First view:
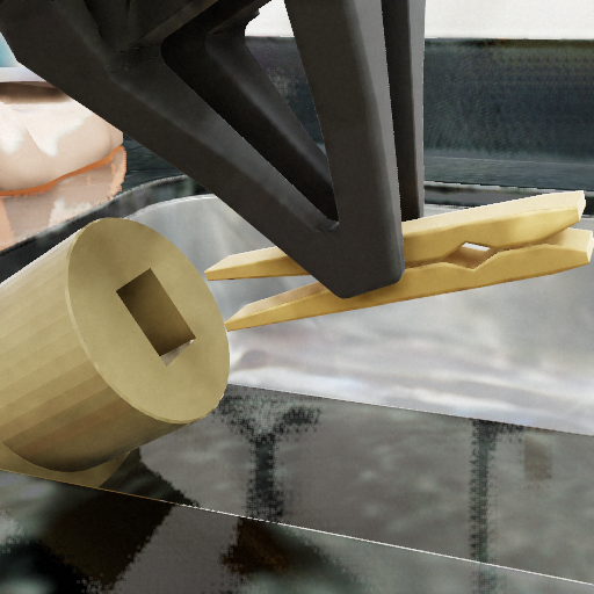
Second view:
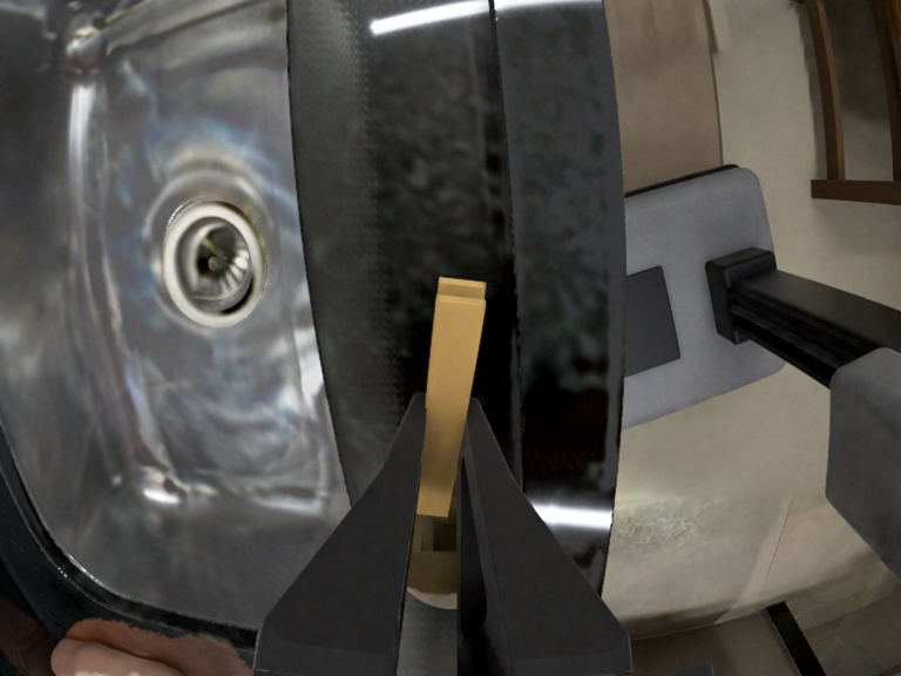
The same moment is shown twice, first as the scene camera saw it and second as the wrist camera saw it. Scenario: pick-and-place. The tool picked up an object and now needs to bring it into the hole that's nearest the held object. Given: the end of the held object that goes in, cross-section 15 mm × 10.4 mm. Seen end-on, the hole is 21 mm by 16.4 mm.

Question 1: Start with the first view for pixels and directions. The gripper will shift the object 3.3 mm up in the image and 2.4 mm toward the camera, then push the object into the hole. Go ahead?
Not yet. Swing the object's rear end 14° up in the image and 9° away from the camera, pivoting on its leading end. Then make that move, and guide it straight in.
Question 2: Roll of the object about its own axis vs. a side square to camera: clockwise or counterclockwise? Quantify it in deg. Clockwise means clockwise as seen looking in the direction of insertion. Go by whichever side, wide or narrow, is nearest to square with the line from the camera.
counterclockwise, 16°
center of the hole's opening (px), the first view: (158,315)
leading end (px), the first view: (227,293)
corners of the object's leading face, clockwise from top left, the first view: (203,271), (228,255), (250,313), (227,331)
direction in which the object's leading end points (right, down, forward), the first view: [-0.83, 0.14, 0.54]
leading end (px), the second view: (433,496)
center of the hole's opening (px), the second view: (444,523)
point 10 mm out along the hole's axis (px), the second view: (441,514)
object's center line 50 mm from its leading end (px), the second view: (448,386)
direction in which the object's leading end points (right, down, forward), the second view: [-0.10, 0.80, 0.59]
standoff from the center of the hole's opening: 18.6 mm
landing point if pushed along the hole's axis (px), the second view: (439,514)
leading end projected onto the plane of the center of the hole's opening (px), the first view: (170,324)
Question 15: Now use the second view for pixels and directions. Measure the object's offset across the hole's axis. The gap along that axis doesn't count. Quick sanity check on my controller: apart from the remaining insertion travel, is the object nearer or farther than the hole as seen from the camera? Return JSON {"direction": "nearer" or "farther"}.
{"direction": "farther"}
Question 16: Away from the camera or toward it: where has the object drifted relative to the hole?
Away from it
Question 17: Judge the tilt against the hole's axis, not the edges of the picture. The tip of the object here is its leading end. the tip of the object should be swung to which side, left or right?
right
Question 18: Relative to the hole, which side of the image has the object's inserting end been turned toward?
Left
